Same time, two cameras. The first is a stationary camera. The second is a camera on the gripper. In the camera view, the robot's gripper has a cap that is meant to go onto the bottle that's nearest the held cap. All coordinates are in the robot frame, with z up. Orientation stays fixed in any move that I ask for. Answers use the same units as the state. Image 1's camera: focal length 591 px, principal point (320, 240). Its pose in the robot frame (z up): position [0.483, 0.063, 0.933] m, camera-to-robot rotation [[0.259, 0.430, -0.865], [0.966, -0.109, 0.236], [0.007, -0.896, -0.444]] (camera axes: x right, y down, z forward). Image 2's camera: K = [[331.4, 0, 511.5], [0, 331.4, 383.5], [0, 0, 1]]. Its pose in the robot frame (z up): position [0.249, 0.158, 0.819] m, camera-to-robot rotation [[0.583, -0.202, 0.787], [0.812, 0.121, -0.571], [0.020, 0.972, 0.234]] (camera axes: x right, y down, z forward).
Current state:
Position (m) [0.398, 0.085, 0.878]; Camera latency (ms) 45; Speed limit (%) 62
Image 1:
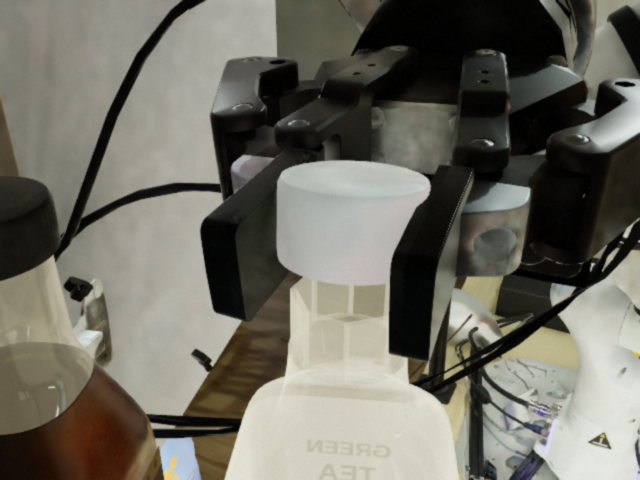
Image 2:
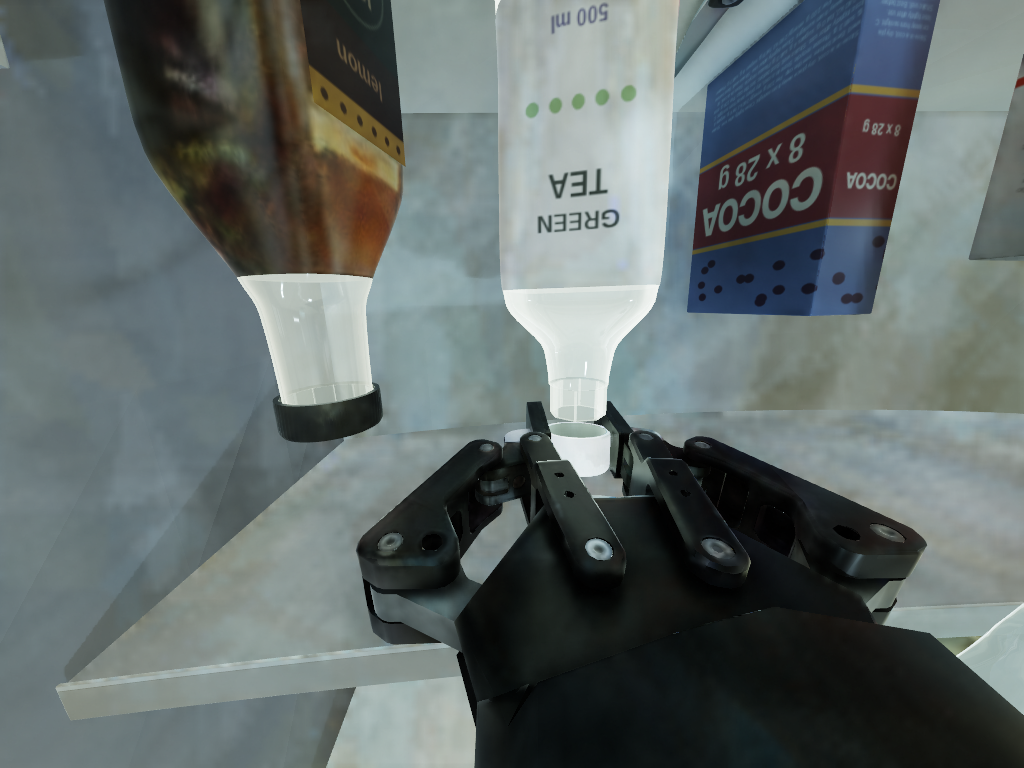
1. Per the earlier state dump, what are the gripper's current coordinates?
[0.398, 0.085, 0.878]
